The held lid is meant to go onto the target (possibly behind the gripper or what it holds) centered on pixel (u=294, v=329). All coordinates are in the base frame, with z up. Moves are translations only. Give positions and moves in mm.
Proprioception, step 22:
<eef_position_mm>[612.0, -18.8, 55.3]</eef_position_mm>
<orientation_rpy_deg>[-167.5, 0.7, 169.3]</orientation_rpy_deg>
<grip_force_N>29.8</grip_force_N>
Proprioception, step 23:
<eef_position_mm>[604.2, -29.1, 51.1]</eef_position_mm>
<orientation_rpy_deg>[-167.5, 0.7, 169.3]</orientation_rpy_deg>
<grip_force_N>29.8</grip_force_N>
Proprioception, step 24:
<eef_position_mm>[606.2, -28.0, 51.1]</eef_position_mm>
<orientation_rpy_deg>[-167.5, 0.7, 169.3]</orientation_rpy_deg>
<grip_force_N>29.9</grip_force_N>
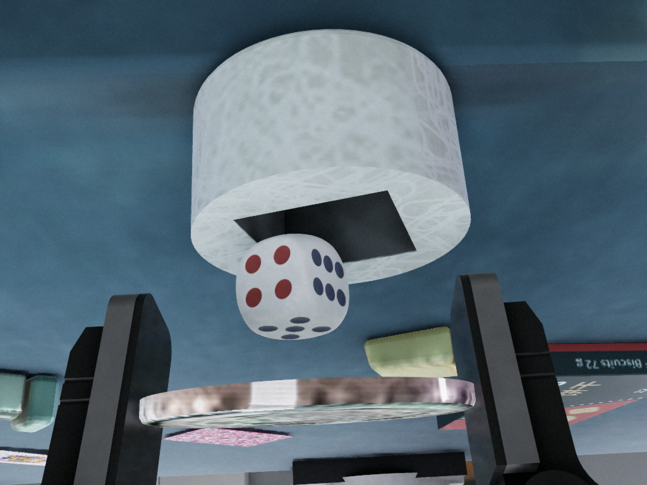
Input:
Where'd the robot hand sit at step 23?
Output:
[604.2, -29.1, 51.1]

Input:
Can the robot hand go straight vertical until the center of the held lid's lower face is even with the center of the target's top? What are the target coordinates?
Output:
[606.2, -28.0, 36.1]

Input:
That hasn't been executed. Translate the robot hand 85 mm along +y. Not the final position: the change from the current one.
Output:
[0.0, 85.0, 0.0]
